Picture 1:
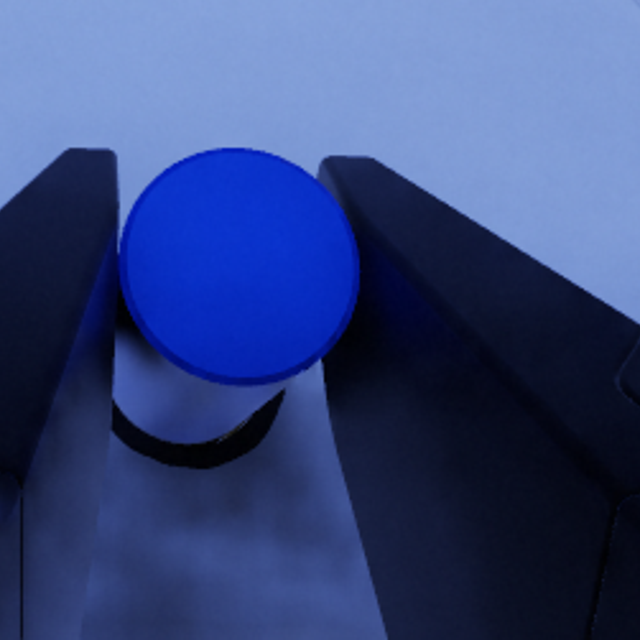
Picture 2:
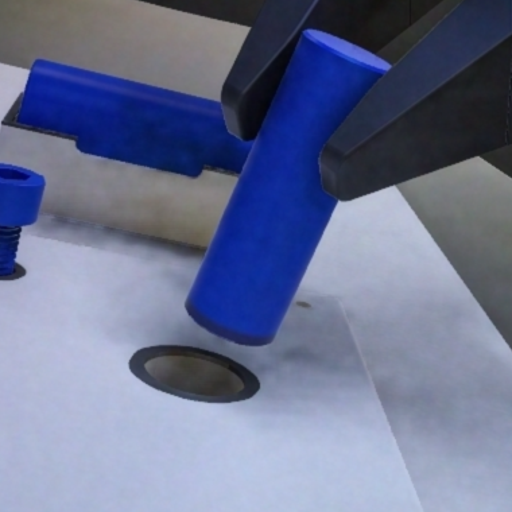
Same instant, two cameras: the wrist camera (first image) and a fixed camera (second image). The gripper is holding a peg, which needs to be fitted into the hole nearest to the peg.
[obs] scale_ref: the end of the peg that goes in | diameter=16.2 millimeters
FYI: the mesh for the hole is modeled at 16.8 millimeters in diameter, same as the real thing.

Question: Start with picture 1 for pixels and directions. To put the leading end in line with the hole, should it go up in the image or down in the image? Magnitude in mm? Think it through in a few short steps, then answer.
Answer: Leading end at (184, 360), hole at (188, 364)
Gap along the axis ≈ 10.2 mm
Pushed straight in, it lands at (162, 377)
Its miss has a component of 14.6 px down in the image
Scale that way ≈ 9.46 px/mm
Offset = 14.6 / 9.46 = 1.5 mm
Answer: up, 1.5 mm

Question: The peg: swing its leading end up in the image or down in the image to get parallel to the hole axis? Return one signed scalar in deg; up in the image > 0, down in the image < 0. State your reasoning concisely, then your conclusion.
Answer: Leading end at (184, 360)
30 mm back along its center line: (211, 310)
If it were straight, that would be at (268, 294)
The difference has a component of 16.7 px down in the image
At about 12.39 px/mm, that's 16.7 / 12.39 = 1.3 mm
Its back end leans asin(1.3 / 30) = 2° that way, so its leading end points up in the image
Answer: -2

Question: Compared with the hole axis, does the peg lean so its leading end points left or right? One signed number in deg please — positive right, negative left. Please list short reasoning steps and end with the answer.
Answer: Leading end at (184, 360)
30 mm back along its center line: (211, 310)
If it were straight, that would be at (268, 294)
The difference has a component of 56.5 px left
At about 12.08 px/mm, that's 56.5 / 12.08 = 4.7 mm
Its back end leans asin(4.7 / 30) = 9° that way, so its leading end points right
Answer: 9
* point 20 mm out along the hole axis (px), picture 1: (236, 326)
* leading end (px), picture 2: (229, 322)
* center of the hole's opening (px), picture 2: (195, 372)
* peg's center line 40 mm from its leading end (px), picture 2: (326, 106)
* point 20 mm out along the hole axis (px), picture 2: (223, 262)
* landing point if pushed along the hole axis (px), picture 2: (214, 377)

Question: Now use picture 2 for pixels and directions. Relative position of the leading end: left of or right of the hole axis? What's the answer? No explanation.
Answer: right

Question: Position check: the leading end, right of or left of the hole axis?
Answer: right
